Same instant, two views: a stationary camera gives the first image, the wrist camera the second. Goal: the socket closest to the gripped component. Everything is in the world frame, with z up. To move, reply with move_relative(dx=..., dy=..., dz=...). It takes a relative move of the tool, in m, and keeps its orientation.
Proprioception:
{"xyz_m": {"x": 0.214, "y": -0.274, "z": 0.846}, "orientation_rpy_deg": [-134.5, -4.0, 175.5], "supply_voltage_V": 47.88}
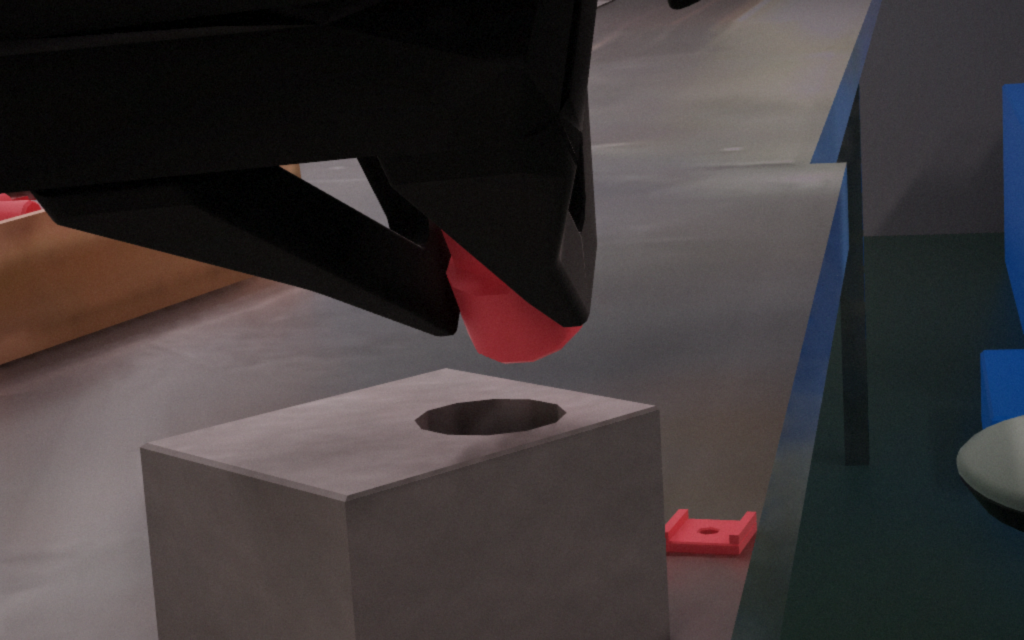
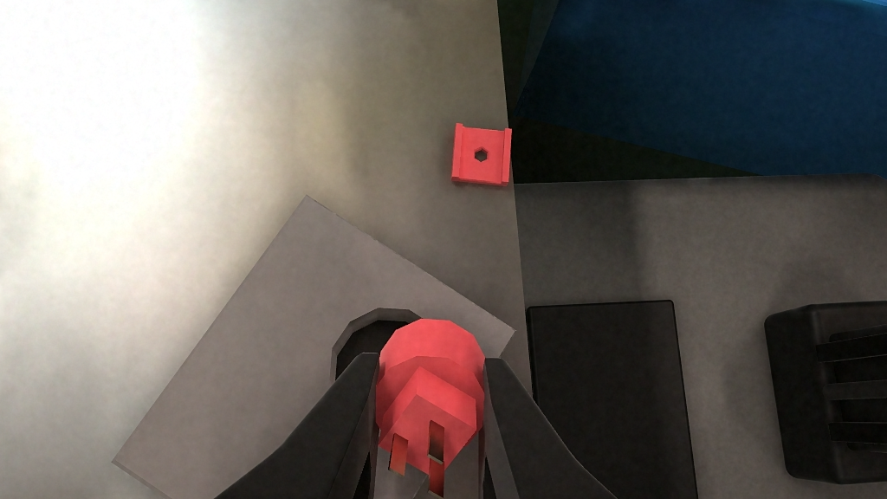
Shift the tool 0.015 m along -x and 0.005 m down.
move_relative(dx=-0.015, dy=0.000, dz=-0.005)
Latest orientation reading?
[-134.5, -4.0, 175.5]
